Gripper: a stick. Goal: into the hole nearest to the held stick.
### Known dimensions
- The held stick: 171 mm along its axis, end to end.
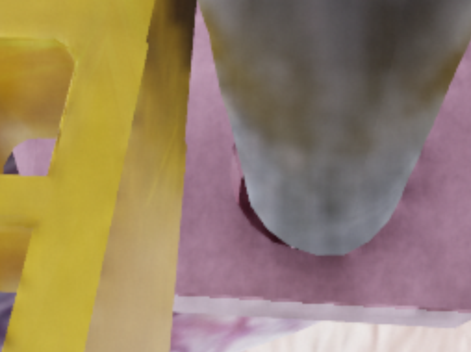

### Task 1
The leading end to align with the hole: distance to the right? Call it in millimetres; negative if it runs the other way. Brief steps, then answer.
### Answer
Leading end at [324, 175], hole at [308, 169]
Gap along the axis ≈ 13.6 mm
Pushed straight in, it lands at [322, 191]
Its miss has a component of 13.9 px to the right
Scale that way ≈ 6.67 px/mm
Offset = 13.9 / 6.67 = 2.1 mm
Answer: -2.1
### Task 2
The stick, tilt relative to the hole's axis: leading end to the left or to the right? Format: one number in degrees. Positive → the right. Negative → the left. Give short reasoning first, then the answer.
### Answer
Leading end at [324, 175]
50 mm back along its center line: [331, 91]
If it were straight, that would be at [334, 89]
The difference has a component of 3.1 px to the left
At about 9.74 px/mm, that's 3.1 / 9.74 = 0.3 mm
Its back end leans asin(0.3 / 50) = 0° that way
Answer: 0
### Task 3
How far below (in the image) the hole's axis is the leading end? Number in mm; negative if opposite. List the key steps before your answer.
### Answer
Leading end at [324, 175], hole at [308, 169]
Gap along the axis ≈ 13.6 mm
Pushed straight in, it lands at [322, 191]
Its miss has a component of 21.2 px toward the bottom of the picture
Scale that way ≈ 6.69 px/mm
Offset = 21.2 / 6.69 = 3.2 mm
Answer: 3.2
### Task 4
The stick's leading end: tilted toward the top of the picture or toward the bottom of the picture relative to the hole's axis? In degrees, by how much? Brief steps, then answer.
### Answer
Leading end at [324, 175]
50 mm back along its center line: [331, 91]
If it were straight, that would be at [334, 89]
The difference has a component of 1.6 px toward the bottom of the picture
At about 9.52 px/mm, that's 1.6 / 9.52 = 0.2 mm
Its back end leans asin(0.2 / 50) = 0° that way
Answer: 0°
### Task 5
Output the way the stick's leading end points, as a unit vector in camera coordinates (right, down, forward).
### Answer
[-0.02, 0.35, 0.94]
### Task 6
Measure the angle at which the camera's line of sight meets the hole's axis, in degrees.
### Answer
10
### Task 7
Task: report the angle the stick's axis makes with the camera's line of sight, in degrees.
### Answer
10
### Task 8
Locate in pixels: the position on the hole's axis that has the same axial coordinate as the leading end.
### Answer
[309, 152]
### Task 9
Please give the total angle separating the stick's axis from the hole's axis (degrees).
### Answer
0
